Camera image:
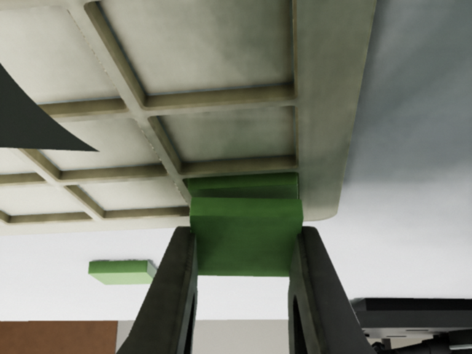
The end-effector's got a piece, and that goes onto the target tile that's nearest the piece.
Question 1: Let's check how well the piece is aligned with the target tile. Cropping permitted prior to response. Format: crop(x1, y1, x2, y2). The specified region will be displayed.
crop(160, 70, 390, 300)
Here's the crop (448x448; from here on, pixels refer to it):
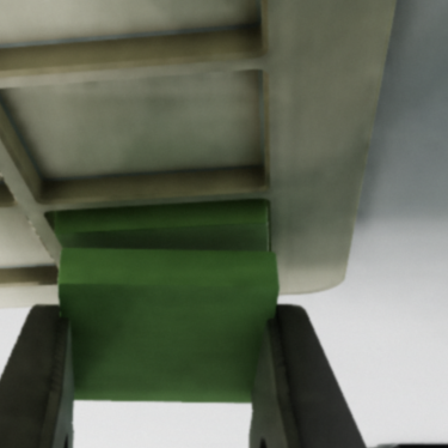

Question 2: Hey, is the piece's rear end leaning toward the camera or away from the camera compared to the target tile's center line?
Toward

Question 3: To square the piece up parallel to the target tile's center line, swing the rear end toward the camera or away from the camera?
Away

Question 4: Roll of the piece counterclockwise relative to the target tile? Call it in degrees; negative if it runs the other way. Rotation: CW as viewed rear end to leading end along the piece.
-8

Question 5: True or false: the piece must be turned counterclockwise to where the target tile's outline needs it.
True
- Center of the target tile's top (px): [170, 264]
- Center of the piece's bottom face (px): [165, 312]
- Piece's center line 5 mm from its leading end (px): [165, 346]
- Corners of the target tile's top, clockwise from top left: [51, 234], [269, 221], [271, 290], [90, 299]
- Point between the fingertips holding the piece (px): [165, 328]
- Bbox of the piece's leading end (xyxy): [60, 246, 276, 369]
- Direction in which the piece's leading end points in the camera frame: [0.01, -0.74, 0.67]
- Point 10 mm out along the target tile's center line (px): [172, 341]
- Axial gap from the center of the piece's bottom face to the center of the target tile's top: 6 mm
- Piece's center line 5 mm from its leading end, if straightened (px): [166, 352]
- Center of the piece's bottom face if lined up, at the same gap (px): [171, 312]
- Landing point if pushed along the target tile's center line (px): [164, 264]
